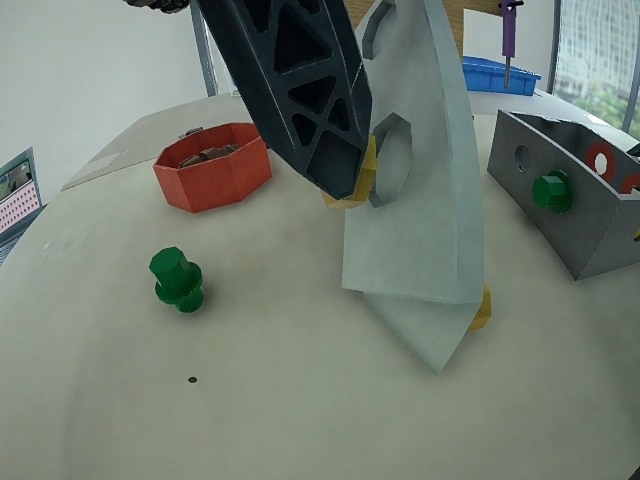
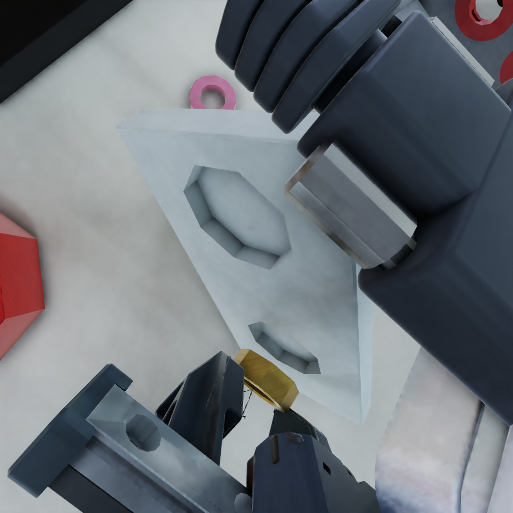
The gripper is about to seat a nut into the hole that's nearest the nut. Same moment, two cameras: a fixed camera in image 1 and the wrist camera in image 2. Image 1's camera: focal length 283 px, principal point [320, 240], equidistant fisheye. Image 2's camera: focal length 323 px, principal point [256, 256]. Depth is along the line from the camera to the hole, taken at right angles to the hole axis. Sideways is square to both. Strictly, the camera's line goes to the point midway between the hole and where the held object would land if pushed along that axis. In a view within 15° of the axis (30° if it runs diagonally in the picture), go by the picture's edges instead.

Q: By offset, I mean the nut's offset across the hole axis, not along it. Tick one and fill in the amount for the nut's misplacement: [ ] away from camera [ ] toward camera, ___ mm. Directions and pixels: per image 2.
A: Away from camera, 4.5 mm

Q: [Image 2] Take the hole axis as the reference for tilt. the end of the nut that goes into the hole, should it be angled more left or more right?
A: left

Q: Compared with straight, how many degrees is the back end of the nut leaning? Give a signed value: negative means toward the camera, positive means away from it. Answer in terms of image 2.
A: +5°

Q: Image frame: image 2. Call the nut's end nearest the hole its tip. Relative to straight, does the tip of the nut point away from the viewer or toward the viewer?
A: toward
